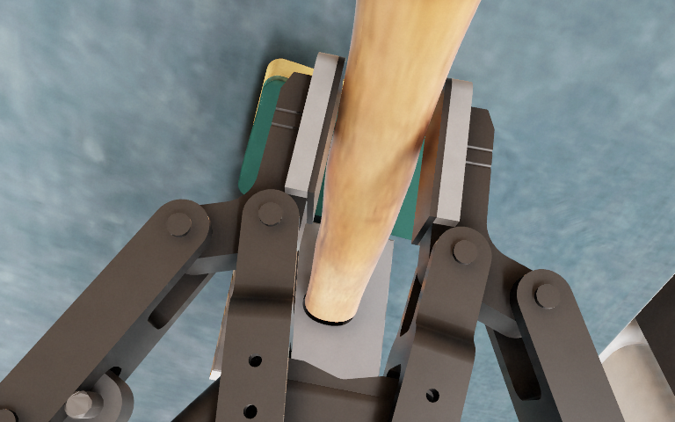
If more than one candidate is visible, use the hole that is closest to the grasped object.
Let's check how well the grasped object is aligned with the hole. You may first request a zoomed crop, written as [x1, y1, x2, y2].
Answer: [290, 240, 450, 400]
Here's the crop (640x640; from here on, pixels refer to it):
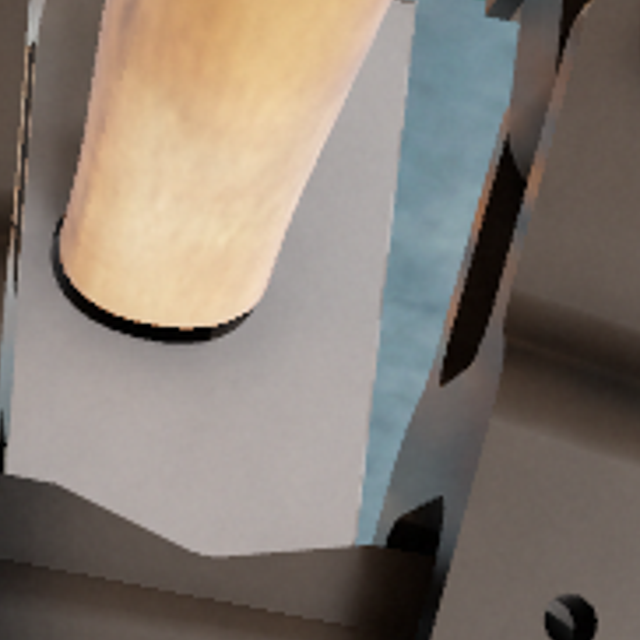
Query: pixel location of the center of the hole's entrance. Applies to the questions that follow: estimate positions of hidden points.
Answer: (157, 263)
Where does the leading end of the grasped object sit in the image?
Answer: (165, 255)
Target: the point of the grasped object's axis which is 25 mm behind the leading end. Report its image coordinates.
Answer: (178, 202)
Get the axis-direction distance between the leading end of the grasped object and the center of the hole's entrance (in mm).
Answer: 5.0
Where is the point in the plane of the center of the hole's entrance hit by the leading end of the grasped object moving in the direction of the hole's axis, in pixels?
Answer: (156, 263)
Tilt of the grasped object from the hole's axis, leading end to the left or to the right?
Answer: Right
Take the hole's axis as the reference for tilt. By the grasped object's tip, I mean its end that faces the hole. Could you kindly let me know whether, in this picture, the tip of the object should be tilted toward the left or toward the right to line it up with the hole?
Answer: The tip should be tilted toward the left.
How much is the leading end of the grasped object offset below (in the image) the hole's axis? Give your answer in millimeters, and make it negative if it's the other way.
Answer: 0.0
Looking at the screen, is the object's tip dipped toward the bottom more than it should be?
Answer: Yes
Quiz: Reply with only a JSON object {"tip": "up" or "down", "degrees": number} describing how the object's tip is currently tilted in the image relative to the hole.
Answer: {"tip": "down", "degrees": 3}
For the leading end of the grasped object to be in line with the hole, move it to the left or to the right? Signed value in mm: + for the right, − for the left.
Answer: 0.0
